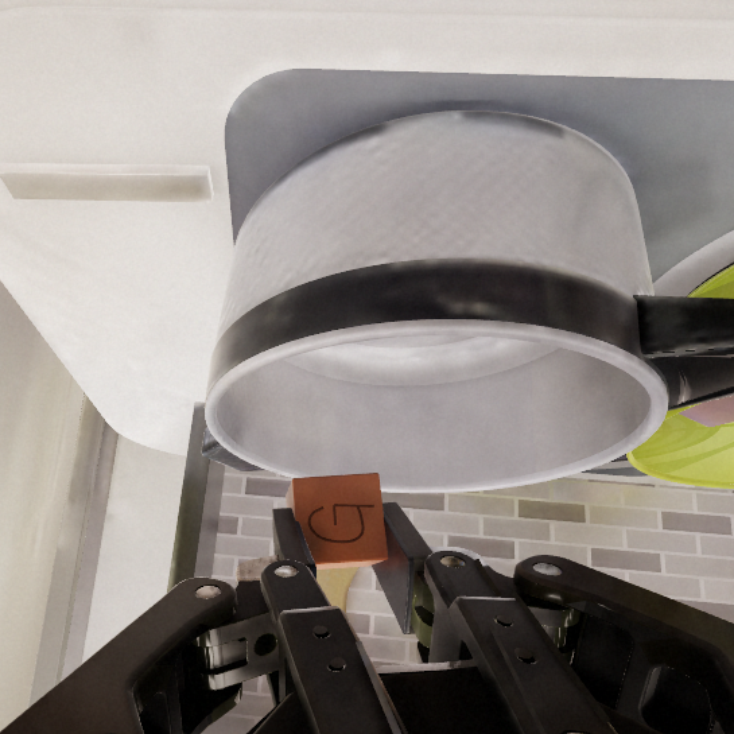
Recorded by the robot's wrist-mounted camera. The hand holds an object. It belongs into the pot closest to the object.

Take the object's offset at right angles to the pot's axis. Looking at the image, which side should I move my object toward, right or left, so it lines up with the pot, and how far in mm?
Right, 23 mm
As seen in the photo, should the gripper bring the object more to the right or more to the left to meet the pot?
It should bring it more to the right.
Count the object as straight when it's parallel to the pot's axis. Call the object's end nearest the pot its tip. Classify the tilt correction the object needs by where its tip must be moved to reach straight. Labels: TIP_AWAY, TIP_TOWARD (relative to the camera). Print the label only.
TIP_AWAY
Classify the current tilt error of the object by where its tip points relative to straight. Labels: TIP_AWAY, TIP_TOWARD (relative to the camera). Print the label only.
TIP_TOWARD
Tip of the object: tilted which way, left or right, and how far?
8.6° to the left
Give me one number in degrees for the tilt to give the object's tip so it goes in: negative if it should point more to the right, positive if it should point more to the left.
-8.6°
